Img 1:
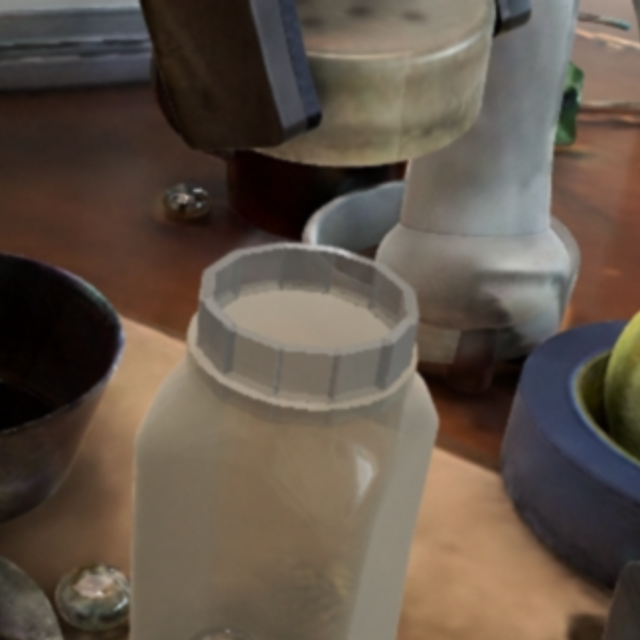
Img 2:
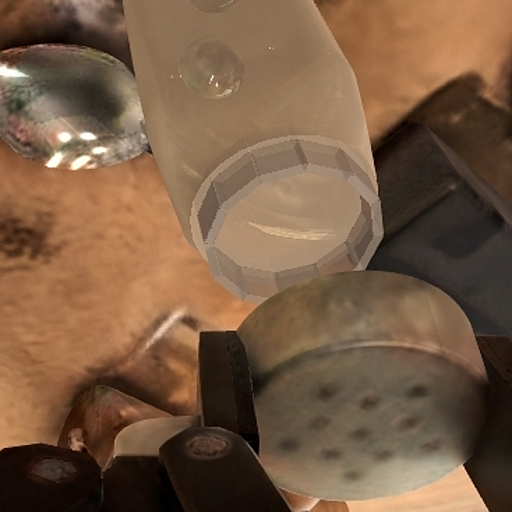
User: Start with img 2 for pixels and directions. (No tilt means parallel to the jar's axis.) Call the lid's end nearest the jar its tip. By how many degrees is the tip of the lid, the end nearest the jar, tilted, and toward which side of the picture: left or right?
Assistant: 7.5° to the right
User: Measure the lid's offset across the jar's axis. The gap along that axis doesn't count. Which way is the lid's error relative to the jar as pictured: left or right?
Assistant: Right
